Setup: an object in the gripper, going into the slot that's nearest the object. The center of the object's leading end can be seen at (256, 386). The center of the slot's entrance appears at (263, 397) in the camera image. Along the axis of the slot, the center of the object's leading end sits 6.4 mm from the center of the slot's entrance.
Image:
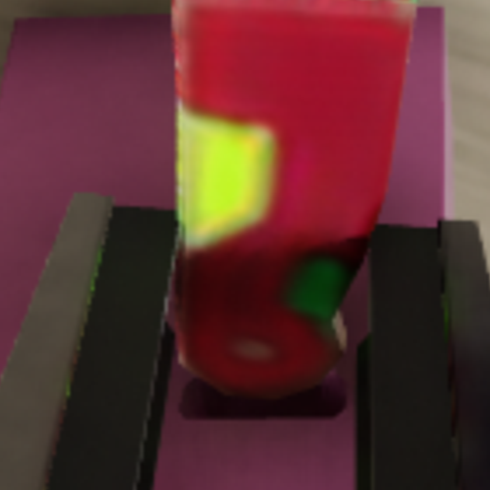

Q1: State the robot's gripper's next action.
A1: Tilt the object's back end 11 deg to the left and 2 deg toward the viewer, pivoting on its leading end. Twist it 2 deg clockwise, as seen from its back end. Move the object 1.6 mm away from the viewer. Then slide it straight in.
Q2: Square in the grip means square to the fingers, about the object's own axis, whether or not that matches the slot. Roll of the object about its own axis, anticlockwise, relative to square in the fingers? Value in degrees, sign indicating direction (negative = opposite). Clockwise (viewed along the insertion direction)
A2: +2
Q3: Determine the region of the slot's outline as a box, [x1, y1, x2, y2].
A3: [178, 376, 348, 419]
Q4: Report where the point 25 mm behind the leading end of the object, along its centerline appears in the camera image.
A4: (266, 268)
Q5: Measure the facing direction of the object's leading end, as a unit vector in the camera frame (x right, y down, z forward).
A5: [-0.09, 0.74, 0.67]
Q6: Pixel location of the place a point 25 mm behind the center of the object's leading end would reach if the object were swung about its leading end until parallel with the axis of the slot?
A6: (227, 285)
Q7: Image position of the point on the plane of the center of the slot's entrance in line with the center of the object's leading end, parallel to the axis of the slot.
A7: (263, 409)
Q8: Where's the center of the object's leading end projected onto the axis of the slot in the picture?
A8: (256, 374)
